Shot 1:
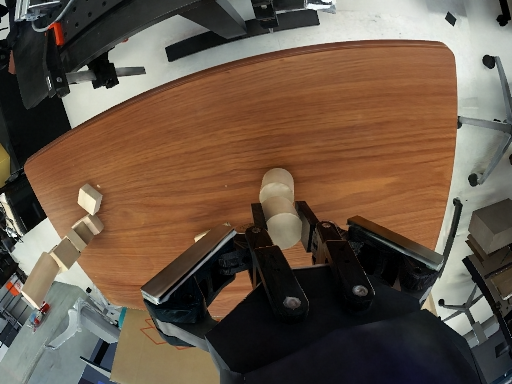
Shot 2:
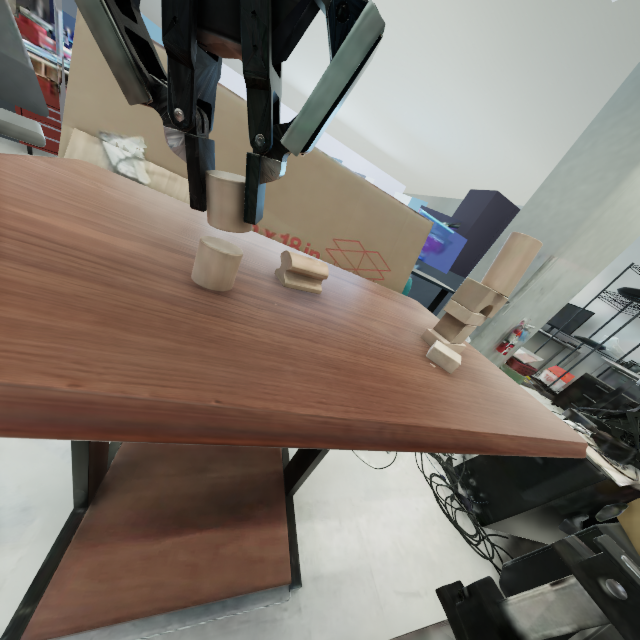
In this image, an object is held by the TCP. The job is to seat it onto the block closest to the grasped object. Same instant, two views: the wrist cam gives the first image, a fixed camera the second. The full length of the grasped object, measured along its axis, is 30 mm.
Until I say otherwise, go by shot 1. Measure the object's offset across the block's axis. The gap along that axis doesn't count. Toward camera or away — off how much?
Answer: 5 mm away from the camera.
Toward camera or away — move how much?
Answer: 5 mm toward the camera.
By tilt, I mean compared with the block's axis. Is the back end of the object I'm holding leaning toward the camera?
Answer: Yes.
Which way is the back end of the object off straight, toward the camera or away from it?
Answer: Toward the camera, by 9.1°.
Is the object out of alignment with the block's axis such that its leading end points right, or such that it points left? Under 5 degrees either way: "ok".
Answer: left
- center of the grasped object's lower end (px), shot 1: (275, 212)
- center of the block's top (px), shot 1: (276, 198)
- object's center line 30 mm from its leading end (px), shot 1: (283, 232)
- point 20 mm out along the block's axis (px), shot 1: (275, 212)
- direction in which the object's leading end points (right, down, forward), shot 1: [-0.09, -0.34, 0.93]
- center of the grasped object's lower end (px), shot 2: (230, 225)
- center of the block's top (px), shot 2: (222, 245)
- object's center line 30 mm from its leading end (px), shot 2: (231, 176)
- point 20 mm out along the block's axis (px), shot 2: (230, 216)
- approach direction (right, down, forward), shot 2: [-0.43, 0.80, 0.42]
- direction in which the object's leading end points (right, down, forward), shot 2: [-0.24, 0.78, 0.58]
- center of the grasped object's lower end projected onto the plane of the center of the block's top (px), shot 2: (225, 243)
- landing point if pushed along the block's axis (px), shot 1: (276, 203)
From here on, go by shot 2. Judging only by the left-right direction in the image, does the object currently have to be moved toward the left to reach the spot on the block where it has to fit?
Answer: Yes
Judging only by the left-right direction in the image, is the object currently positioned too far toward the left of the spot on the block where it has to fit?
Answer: No
